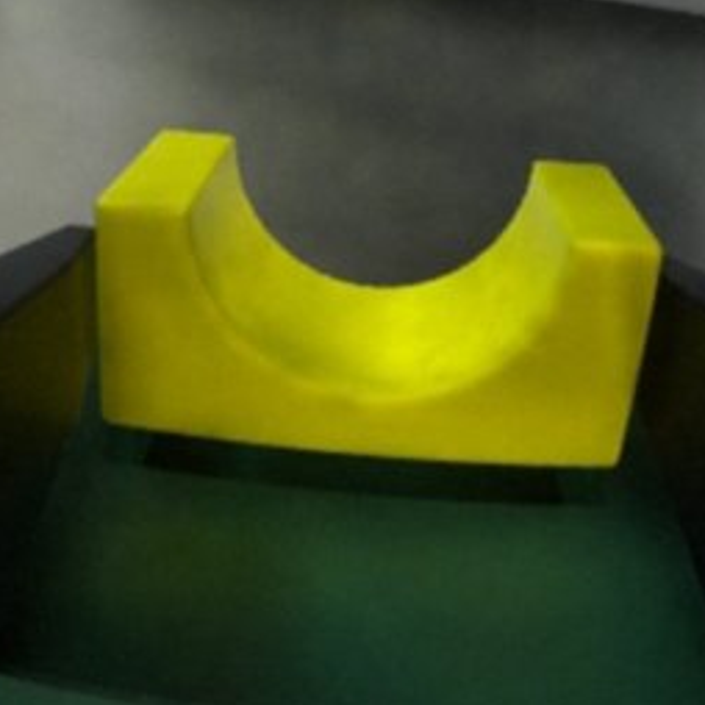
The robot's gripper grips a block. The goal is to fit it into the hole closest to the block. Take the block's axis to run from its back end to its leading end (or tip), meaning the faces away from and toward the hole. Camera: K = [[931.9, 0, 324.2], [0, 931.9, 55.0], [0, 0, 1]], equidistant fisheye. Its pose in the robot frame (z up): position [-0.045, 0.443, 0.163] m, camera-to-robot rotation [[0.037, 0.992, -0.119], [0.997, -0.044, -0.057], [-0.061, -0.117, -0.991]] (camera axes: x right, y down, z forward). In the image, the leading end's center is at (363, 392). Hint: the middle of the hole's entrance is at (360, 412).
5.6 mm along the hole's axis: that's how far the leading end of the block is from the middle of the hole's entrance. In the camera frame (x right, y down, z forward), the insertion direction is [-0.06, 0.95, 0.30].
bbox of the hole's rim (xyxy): [98, 322, 608, 506]
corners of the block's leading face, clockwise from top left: (160, 316), (577, 351), (618, 471), (98, 426)
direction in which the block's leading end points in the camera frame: [-0.06, 0.98, 0.19]
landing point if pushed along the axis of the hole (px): (360, 425)
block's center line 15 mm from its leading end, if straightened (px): (373, 293)
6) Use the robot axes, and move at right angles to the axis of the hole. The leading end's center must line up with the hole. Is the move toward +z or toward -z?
-z
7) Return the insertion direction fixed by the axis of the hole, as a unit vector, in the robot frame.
[0.91, -0.12, -0.40]
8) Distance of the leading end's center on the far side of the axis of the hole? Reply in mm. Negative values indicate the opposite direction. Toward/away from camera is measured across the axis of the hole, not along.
-2.8
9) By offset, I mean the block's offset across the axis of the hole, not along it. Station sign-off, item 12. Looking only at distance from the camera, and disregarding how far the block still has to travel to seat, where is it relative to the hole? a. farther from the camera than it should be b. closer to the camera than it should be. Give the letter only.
b
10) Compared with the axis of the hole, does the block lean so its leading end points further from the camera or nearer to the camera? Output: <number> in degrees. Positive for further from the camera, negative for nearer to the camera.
-7
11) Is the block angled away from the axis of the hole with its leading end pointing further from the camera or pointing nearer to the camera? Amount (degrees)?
7 deg nearer
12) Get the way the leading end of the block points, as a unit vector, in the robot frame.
[0.95, -0.11, -0.29]
